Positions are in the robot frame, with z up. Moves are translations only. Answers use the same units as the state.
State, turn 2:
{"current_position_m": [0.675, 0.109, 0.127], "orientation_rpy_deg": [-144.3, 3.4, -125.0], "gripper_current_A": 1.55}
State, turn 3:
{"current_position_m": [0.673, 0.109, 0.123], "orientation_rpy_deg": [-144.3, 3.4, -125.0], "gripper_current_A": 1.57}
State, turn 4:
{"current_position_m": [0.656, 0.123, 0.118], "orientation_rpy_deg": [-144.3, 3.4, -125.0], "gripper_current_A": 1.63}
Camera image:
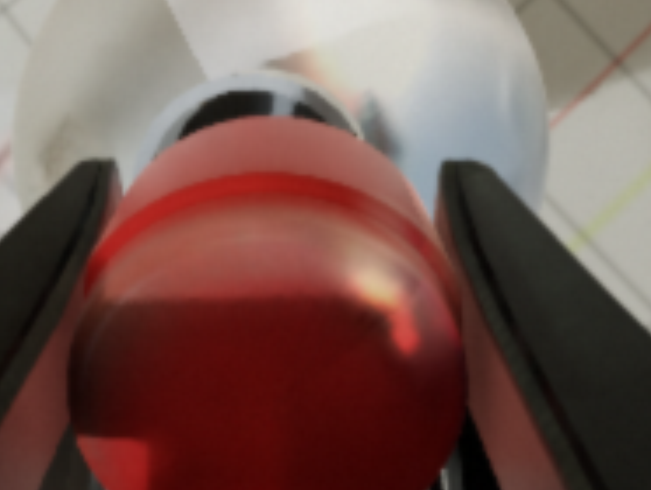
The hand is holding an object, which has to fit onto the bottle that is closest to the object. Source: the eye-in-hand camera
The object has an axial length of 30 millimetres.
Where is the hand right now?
[0.656, 0.123, 0.118]

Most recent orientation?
[-144.3, 3.4, -125.0]

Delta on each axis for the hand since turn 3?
[-0.017, 0.014, -0.005]
